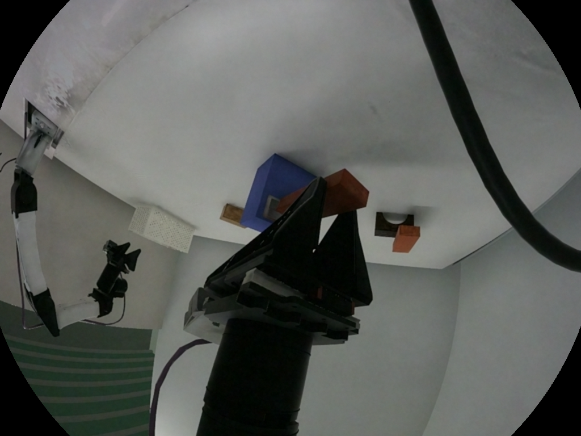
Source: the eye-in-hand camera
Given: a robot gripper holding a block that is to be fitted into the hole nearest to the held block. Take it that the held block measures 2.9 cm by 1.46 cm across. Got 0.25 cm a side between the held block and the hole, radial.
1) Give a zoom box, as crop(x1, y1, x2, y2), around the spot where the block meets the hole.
crop(250, 140, 390, 280)
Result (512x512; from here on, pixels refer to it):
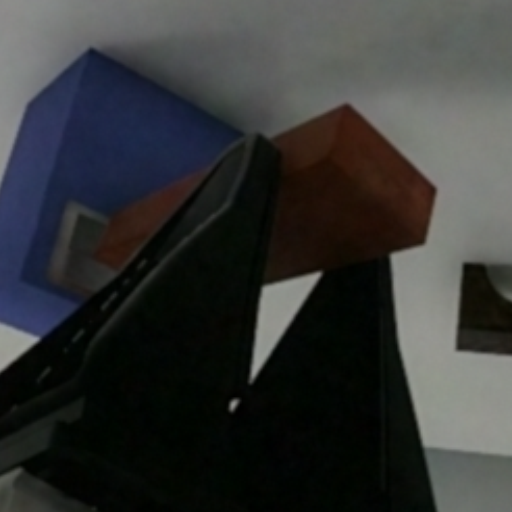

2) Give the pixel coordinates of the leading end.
[142, 262]

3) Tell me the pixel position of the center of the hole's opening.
[121, 267]

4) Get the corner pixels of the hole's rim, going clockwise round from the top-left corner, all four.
[78, 211], [177, 257], [163, 320], [60, 277]

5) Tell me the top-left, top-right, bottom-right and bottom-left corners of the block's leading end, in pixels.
[111, 212], [190, 267], [172, 311], [90, 256]

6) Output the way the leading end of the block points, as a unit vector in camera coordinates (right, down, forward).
[-0.54, 0.17, 0.83]

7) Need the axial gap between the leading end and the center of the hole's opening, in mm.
5

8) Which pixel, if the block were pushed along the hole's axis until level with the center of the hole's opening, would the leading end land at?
[133, 265]

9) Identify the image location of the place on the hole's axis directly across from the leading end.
[130, 263]

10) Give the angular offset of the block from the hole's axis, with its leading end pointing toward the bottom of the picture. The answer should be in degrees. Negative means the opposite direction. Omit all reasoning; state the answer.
-1

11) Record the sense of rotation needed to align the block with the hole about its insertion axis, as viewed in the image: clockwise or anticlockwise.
anticlockwise

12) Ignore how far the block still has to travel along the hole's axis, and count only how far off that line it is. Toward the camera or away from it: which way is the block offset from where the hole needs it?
Away

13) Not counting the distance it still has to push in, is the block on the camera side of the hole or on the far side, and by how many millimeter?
On the far side, 4 mm.

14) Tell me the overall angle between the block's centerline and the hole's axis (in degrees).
1
